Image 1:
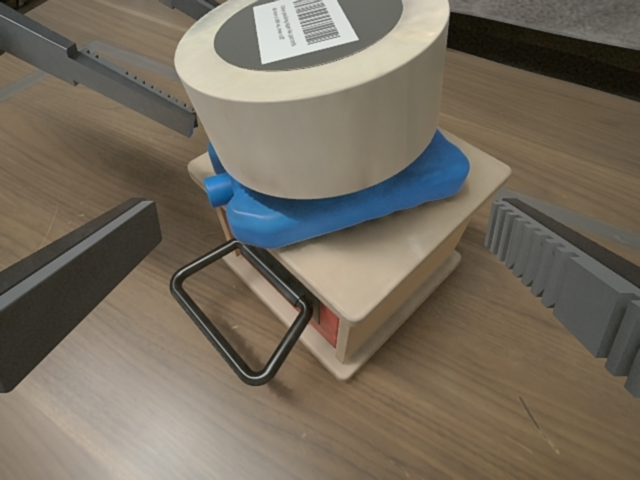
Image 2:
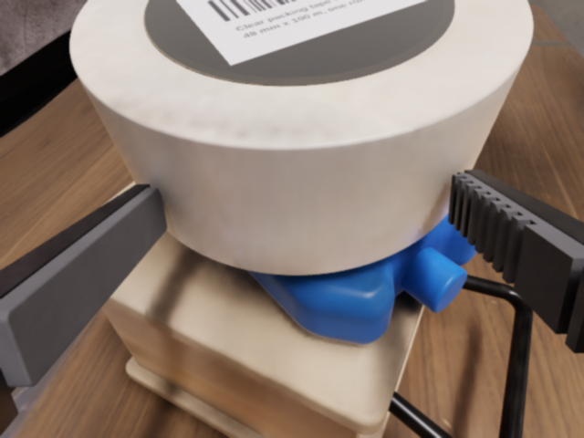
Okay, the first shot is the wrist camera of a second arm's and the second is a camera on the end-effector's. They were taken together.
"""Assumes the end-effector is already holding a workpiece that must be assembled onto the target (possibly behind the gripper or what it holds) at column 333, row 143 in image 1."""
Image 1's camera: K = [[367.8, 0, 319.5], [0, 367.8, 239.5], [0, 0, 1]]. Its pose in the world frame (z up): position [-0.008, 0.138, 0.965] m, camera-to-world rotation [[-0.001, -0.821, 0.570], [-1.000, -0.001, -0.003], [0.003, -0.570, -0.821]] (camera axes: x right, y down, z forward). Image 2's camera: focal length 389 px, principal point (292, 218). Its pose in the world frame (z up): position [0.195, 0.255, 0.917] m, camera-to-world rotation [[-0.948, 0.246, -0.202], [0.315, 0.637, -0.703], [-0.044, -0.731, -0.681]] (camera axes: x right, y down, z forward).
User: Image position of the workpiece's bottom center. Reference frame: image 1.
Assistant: (323, 117)

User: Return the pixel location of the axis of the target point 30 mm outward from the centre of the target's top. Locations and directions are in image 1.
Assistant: (335, 95)

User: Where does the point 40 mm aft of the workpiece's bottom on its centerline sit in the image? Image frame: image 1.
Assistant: (309, 40)

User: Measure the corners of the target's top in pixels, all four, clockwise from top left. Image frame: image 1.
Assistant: (206, 126), (403, 82), (471, 160), (236, 226)

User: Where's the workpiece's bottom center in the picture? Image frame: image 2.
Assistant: (301, 134)

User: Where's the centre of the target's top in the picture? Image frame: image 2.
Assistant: (302, 159)

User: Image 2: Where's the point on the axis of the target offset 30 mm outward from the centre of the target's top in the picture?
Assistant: (300, 88)

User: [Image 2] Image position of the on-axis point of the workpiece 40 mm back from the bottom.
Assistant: (298, 27)

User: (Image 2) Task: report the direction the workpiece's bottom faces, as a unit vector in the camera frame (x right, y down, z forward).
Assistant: [0.04, 0.60, 0.80]

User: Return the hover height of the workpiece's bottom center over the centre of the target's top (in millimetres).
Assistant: 15.1 mm

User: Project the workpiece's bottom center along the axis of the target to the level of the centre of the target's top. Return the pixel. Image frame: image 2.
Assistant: (302, 168)

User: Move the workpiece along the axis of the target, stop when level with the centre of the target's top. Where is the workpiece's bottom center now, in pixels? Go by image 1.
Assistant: (323, 140)

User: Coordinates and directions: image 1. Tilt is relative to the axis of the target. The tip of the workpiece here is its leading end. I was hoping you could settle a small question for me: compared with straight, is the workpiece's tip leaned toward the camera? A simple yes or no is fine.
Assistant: Yes

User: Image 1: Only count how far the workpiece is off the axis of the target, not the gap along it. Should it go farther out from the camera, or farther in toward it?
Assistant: Farther in toward the camera, 2.0 mm.

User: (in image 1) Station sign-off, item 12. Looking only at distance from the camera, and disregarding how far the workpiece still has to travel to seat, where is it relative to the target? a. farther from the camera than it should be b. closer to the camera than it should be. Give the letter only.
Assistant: a

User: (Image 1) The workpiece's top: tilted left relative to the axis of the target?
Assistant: yes

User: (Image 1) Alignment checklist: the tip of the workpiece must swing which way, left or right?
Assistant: left
